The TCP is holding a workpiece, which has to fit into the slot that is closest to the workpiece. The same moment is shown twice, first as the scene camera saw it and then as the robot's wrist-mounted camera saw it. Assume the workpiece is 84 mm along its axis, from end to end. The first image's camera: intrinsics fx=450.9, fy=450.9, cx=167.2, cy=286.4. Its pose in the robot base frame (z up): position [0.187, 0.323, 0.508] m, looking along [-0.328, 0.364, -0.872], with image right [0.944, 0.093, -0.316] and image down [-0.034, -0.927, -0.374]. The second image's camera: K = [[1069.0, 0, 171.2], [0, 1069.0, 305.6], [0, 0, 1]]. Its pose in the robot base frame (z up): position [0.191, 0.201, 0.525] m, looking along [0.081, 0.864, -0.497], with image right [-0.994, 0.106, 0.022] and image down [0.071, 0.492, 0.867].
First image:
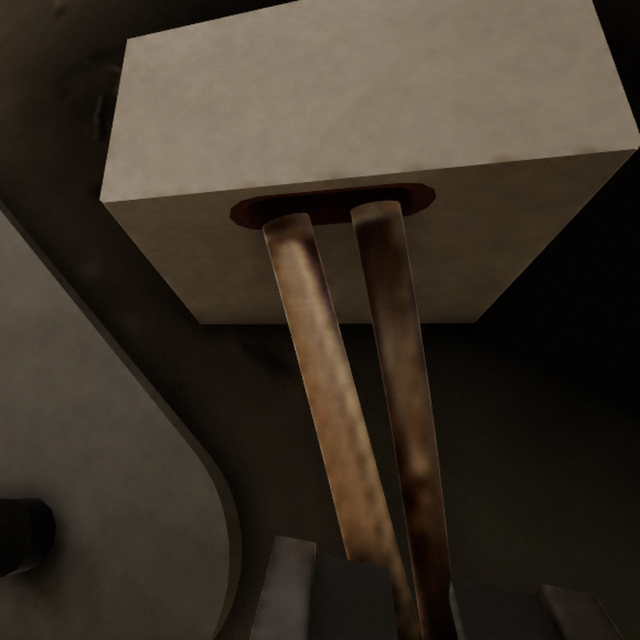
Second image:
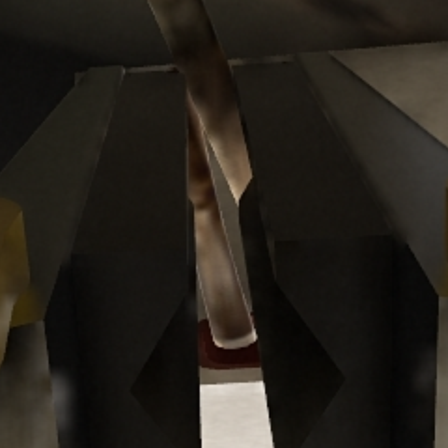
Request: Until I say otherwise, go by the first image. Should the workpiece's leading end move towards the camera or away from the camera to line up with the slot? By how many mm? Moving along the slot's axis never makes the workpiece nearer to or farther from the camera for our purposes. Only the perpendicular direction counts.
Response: Away, 0.2 mm
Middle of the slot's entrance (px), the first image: (325, 209)
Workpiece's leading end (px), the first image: (327, 211)
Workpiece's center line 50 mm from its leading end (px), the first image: (402, 549)
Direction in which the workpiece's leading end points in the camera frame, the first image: [-0.05, -0.92, 0.39]
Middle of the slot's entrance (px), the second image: (279, 336)
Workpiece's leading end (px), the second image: (277, 335)
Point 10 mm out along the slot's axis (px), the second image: (278, 308)
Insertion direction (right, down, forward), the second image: [0.11, 0.49, 0.86]
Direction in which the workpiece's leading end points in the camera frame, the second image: [0.25, 0.49, 0.83]
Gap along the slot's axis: 0.6 mm
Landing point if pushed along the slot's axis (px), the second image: (277, 337)
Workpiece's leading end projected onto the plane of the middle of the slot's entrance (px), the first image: (326, 208)
